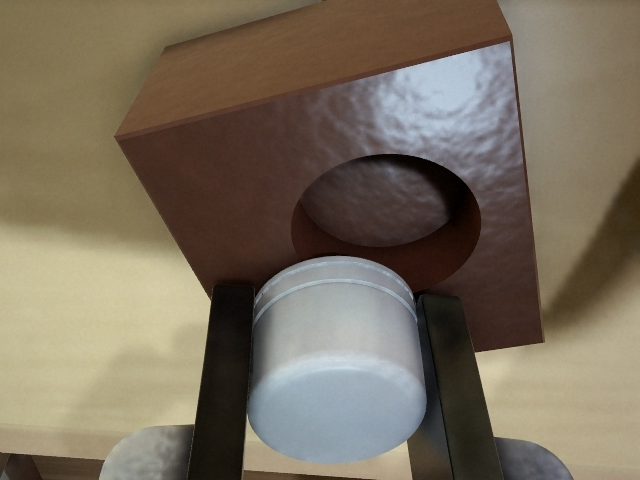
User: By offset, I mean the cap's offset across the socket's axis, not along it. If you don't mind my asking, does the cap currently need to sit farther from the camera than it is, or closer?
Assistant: closer
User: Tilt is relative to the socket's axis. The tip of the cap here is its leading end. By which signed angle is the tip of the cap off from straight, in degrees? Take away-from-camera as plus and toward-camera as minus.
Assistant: +2°
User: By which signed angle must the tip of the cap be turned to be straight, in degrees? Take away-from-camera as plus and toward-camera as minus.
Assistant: -2°
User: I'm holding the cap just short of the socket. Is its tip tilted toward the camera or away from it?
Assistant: Away from the camera.
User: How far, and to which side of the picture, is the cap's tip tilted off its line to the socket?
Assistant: 5° to the left
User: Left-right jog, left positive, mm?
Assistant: -9.2 mm
